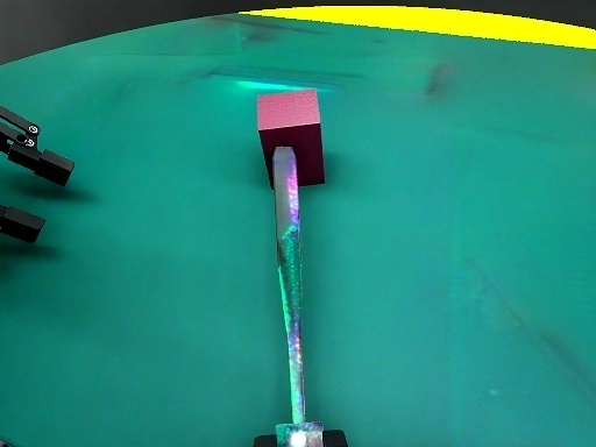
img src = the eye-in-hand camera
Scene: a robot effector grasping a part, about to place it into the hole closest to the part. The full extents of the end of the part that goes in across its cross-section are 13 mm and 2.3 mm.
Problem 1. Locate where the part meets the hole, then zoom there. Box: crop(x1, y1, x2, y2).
crop(210, 100, 330, 220)
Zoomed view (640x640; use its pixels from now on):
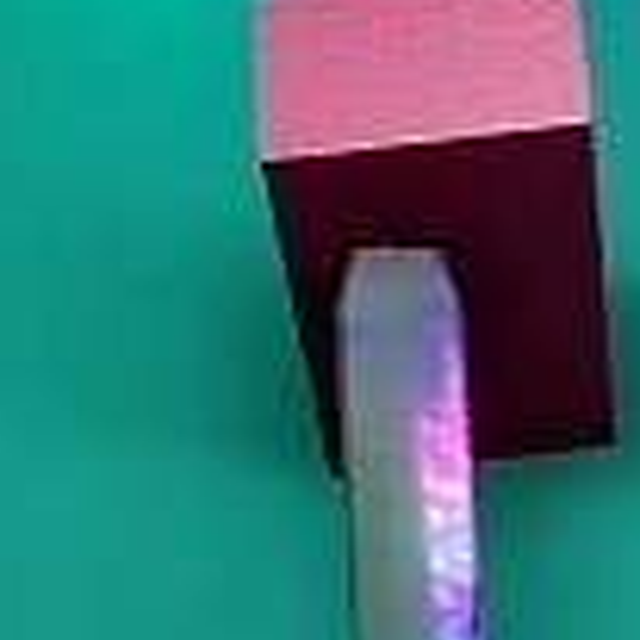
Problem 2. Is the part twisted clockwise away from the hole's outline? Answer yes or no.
Yes
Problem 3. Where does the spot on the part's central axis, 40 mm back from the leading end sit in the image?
(412, 561)
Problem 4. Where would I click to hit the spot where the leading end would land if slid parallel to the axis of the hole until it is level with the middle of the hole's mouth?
(394, 247)
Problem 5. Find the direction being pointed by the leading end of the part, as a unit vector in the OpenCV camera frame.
[-0.06, -0.82, 0.57]
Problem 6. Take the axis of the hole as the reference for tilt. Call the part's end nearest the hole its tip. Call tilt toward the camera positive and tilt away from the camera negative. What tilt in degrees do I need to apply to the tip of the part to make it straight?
-2°
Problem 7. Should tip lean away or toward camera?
away
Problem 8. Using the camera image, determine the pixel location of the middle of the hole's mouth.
(393, 258)
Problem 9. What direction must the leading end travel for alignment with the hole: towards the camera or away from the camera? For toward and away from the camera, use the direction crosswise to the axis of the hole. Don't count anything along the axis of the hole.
Away
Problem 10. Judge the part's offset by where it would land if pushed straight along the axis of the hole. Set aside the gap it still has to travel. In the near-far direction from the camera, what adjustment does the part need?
Move it farther from the camera.
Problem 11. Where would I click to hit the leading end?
(394, 255)
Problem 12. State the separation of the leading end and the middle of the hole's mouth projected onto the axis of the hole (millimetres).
1.2 mm
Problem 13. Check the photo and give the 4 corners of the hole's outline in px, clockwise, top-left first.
(323, 253), (459, 237), (463, 262), (328, 278)
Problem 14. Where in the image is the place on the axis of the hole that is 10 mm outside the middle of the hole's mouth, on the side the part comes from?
(398, 326)
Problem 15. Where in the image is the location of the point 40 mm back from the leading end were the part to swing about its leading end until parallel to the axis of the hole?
(414, 550)
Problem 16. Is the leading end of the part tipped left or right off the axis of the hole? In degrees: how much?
0°
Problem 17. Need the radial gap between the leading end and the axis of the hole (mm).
1.6 mm
